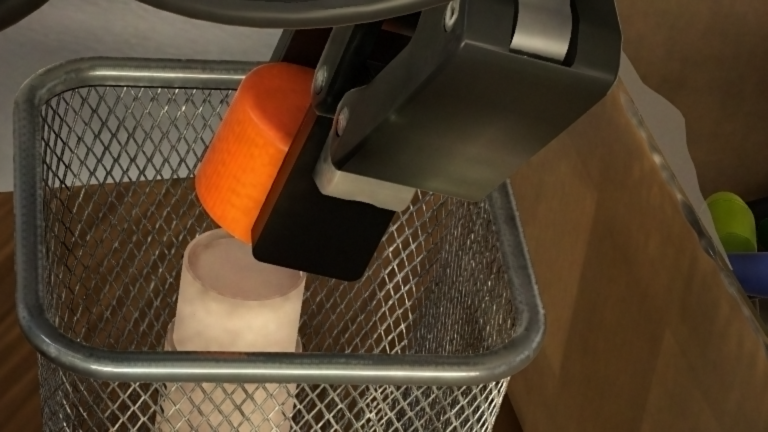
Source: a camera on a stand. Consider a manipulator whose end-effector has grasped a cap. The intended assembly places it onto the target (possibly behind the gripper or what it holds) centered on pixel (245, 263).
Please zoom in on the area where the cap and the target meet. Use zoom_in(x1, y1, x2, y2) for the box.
zoom_in(100, 150, 340, 390)
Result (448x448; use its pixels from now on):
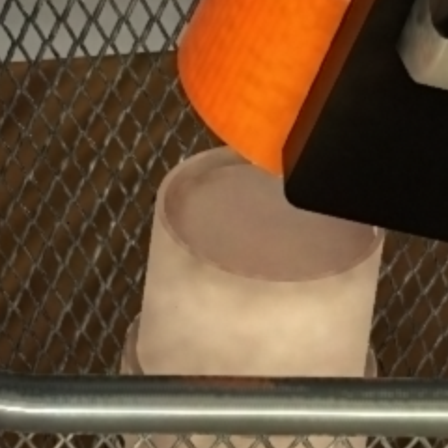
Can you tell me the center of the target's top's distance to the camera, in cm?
55.9 cm
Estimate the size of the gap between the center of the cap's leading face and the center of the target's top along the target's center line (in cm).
1.56
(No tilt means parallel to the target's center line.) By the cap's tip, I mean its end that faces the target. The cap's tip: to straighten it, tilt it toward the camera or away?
Toward, by 4°.
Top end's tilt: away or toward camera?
toward
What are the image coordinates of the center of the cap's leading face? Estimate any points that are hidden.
(304, 97)
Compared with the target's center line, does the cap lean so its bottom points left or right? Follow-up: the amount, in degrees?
15° left
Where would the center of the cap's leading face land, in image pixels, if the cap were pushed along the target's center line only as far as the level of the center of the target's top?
(288, 220)
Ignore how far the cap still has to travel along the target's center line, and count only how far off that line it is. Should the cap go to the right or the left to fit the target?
It should go to the left.
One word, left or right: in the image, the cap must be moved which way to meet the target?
left
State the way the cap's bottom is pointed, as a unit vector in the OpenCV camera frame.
[-0.39, 0.71, 0.59]
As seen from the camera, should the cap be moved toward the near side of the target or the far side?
far
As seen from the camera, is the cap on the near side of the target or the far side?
near
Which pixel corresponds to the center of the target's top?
(271, 211)
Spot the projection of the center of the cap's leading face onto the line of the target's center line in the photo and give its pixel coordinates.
(287, 88)
